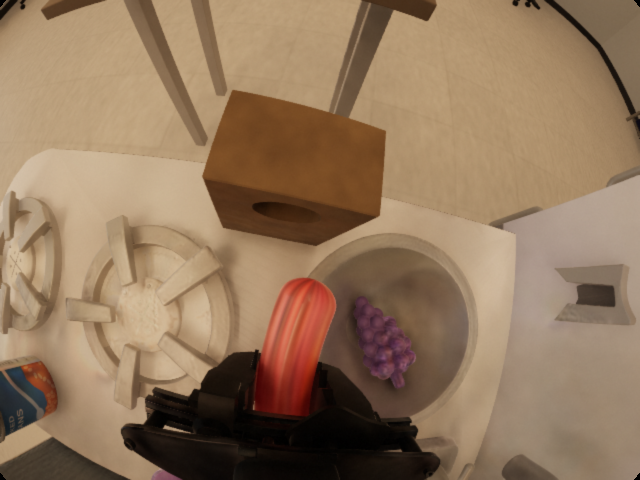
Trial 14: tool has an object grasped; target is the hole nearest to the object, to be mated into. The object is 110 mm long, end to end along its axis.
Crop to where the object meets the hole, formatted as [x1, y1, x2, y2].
[220, 170, 520, 470]
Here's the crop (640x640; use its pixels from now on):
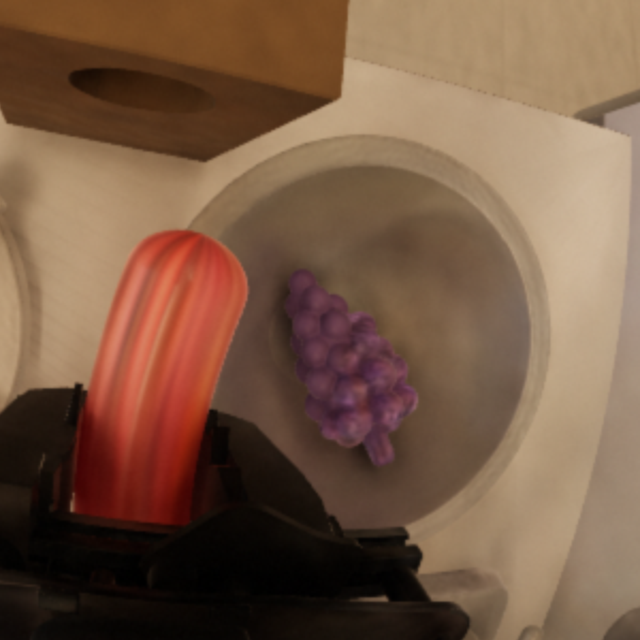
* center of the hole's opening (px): (141, 92)
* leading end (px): (188, 230)
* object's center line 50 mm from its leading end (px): (157, 453)
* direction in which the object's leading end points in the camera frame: [0.14, -0.99, 0.10]
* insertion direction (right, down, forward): [0.15, -0.97, 0.18]
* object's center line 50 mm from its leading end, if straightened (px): (153, 460)
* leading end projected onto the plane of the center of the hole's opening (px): (207, 108)

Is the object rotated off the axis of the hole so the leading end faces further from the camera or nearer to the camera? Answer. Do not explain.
nearer

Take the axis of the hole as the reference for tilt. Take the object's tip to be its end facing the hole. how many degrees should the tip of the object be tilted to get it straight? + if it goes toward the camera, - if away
-5°

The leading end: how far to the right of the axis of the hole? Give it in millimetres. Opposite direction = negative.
14.2

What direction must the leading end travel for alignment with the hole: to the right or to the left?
left

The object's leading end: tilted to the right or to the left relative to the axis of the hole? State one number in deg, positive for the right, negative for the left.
-1

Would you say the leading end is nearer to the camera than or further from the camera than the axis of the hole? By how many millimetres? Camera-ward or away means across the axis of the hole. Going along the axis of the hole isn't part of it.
further, 3.9 mm

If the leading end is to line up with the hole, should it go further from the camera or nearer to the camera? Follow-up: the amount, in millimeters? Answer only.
nearer, 3.9 mm
